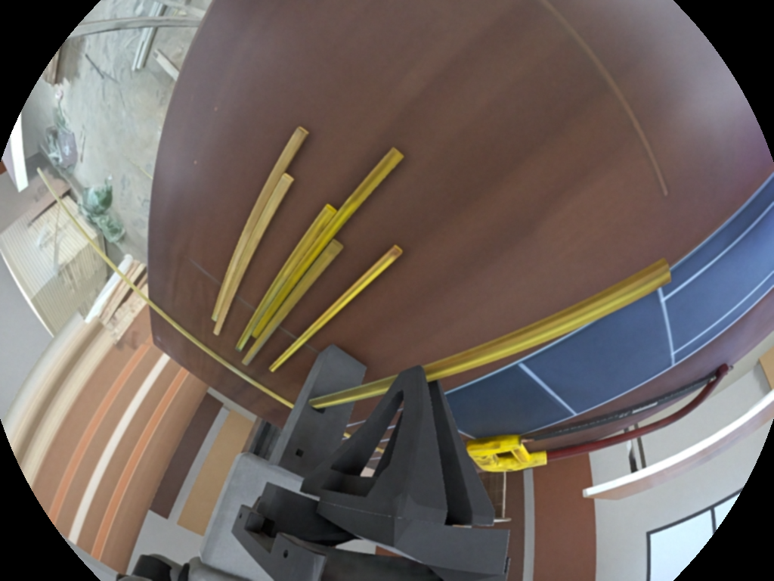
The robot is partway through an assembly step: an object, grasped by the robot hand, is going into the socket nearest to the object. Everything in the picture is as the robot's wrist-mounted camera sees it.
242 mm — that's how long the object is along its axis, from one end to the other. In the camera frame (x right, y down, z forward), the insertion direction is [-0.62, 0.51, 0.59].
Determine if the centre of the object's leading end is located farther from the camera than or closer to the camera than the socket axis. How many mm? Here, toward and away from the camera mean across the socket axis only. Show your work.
Leading end at (313, 404), socket at (318, 407)
Gap along the axis ≈ 1.6 mm
Pushed straight in, it lands at (312, 404)
Its miss has a component of 3.6 px closer to the camera
Scale that way ≈ 1.02 px/mm
Offset = 3.6 / 1.02 = 3.5 mm
Answer: 3.5 mm closer

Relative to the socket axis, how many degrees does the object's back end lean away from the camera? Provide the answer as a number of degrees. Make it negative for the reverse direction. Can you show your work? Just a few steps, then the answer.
If it were straight, the object would be seen about 29° from end-on
It's seen about 28° from end-on
Its back end leans 29 - 28 = 1° closer to the camera, so its leading end points farther from the camera
Answer: -1

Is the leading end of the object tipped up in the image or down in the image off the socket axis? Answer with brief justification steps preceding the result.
Leading end at (313, 404)
50 mm back along its center line: (346, 396)
If it were straight, that would be at (344, 389)
The difference has a component of 7.3 px down in the image
At about 1.43 px/mm, that's 7.3 / 1.43 = 5.1 mm
Its back end leans asin(5.1 / 50) = 6° that way, so its leading end points up in the image
Answer: up

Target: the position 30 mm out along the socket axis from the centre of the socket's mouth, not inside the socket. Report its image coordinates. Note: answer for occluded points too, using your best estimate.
(335, 399)

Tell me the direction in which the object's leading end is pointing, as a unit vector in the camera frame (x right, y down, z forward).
[-0.65, 0.42, 0.63]

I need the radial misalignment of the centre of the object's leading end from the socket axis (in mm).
5.6
